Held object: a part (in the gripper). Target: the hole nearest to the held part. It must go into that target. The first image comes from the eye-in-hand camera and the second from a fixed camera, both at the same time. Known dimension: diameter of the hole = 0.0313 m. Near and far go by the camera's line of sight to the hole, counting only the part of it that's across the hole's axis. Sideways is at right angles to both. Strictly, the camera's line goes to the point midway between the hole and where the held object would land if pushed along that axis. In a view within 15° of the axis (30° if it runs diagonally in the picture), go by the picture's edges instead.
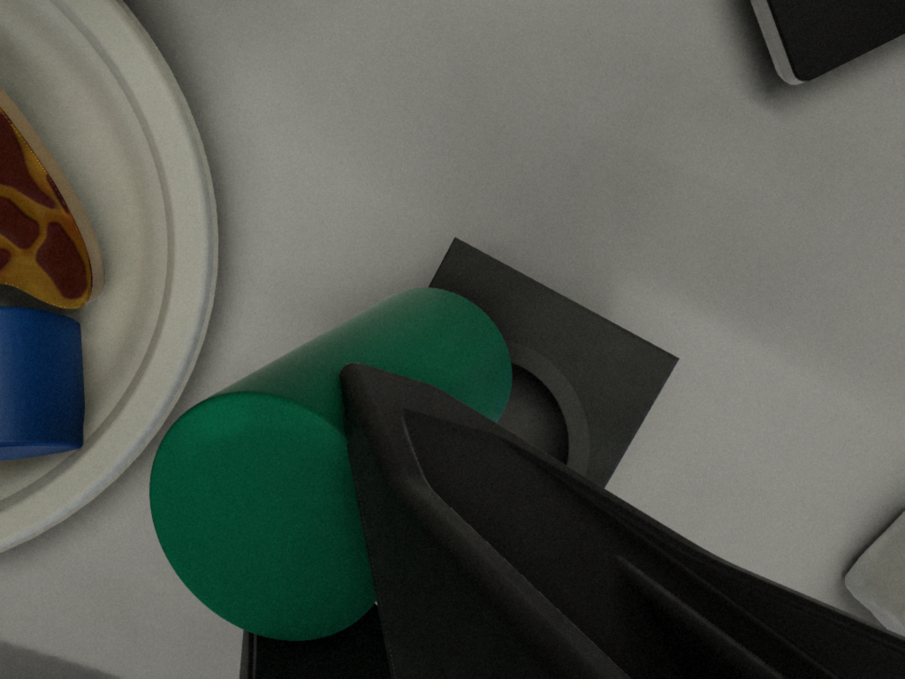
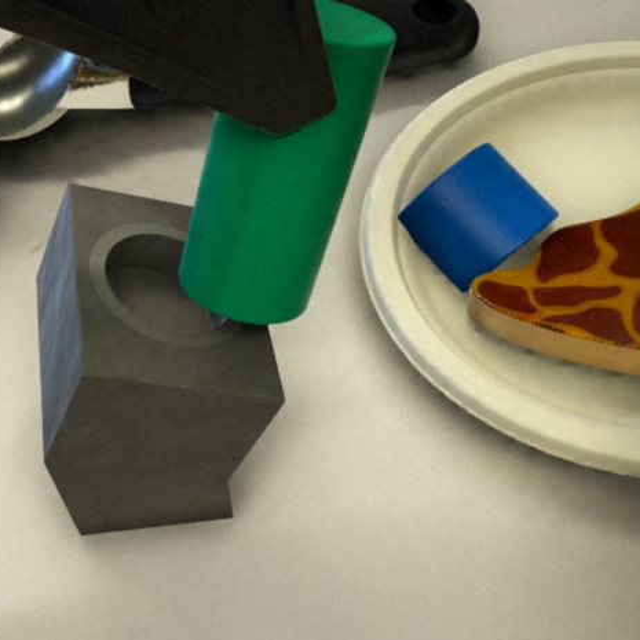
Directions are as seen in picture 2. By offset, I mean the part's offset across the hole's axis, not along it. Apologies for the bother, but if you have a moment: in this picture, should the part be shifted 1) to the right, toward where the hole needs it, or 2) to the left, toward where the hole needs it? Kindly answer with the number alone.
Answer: 2
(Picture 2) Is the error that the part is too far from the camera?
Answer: No
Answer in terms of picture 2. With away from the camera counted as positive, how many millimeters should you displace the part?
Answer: 1.4 mm
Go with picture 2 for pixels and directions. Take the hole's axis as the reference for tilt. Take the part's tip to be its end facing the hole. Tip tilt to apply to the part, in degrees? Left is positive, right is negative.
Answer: +12°
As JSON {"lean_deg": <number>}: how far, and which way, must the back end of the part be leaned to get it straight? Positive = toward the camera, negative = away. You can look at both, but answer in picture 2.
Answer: {"lean_deg": 10}
